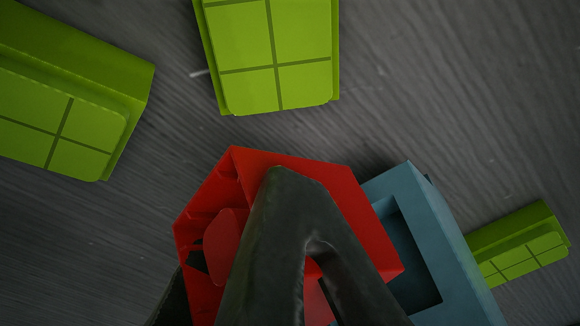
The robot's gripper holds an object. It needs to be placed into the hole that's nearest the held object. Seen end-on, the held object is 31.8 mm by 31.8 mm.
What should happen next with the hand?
Swing the object's tail end 12° up in the image and 16° closer to the camera, pivoting on its leading end. Roll it 6° clockwise, as seen from its tail end. Move the object 0.0044 m down in the image and 0.0010 m closer to the camera. Then slide it straight in.
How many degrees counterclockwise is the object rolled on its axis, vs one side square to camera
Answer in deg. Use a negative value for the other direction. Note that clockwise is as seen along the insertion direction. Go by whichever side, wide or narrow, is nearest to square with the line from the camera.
+31
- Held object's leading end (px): (348, 246)
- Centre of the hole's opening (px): (365, 267)
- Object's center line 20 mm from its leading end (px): (295, 246)
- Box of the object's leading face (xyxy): [304, 180, 405, 312]
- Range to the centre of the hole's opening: 13.4 cm
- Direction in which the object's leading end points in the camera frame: [0.76, 0.13, 0.64]
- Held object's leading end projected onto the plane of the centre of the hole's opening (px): (366, 252)
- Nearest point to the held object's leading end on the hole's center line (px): (347, 262)
